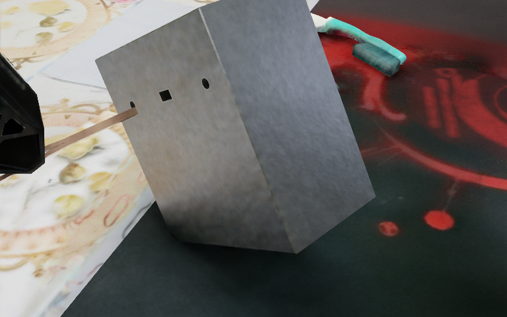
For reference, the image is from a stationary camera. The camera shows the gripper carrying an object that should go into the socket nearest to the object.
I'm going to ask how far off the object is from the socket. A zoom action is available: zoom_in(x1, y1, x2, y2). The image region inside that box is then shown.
zoom_in(60, 60, 200, 200)
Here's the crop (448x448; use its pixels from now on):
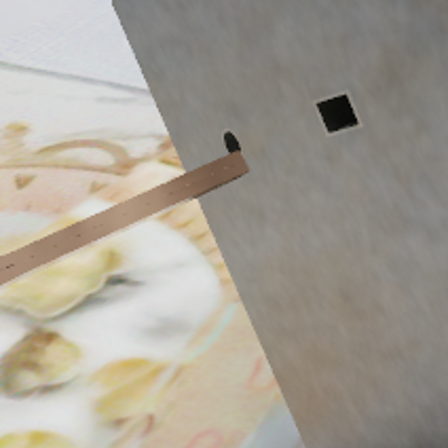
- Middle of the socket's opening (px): (337, 114)
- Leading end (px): (239, 163)
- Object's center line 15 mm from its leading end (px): (117, 219)
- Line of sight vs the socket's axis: 60.9°
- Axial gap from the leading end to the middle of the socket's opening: 13.1 mm
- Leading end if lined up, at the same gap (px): (238, 156)
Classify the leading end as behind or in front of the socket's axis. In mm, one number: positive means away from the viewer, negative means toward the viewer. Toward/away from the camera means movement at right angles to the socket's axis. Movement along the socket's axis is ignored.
0.5
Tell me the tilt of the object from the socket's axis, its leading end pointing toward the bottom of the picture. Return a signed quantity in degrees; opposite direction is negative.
-1.1
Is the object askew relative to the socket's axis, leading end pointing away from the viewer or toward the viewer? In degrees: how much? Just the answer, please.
1.0° toward
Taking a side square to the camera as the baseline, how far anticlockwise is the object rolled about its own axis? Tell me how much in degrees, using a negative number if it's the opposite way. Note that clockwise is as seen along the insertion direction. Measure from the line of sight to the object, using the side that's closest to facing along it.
4.2
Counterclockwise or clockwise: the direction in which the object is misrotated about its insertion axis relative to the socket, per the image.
counterclockwise
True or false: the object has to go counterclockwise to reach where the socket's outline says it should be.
False.
